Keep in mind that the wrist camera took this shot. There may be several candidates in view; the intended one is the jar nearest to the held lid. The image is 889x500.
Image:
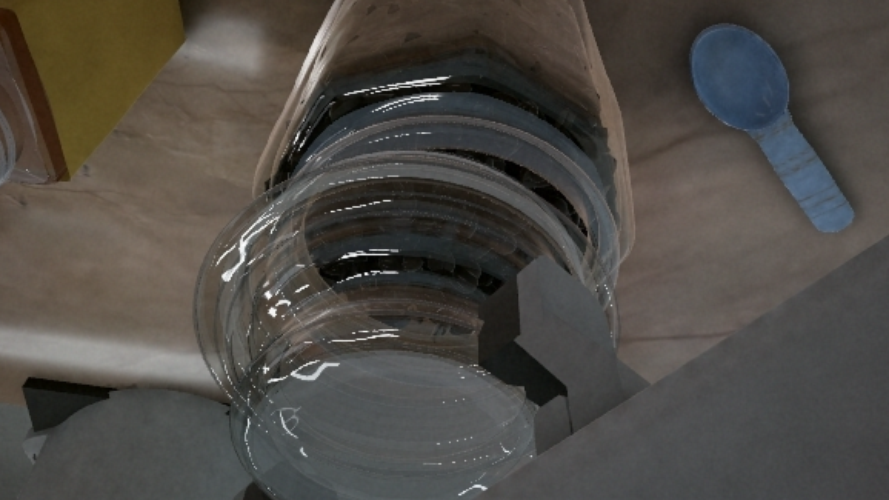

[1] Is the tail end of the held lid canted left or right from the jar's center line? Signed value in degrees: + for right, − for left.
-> -1
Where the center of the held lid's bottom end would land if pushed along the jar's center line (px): (420, 249)
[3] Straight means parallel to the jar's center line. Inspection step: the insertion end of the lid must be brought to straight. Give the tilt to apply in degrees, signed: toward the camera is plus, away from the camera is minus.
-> 5°
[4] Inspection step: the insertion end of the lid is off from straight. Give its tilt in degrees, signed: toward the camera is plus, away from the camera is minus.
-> -5°
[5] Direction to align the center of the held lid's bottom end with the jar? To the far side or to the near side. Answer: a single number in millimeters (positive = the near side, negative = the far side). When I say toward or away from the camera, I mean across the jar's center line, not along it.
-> -10.7
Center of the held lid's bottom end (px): (415, 294)
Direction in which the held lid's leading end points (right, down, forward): [-0.01, -0.56, 0.83]
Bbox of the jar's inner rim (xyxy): [288, 149, 599, 380]
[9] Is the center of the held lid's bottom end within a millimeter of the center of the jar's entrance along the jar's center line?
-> No
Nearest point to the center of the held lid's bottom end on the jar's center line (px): (442, 326)
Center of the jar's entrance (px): (445, 280)
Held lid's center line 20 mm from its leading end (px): (408, 352)
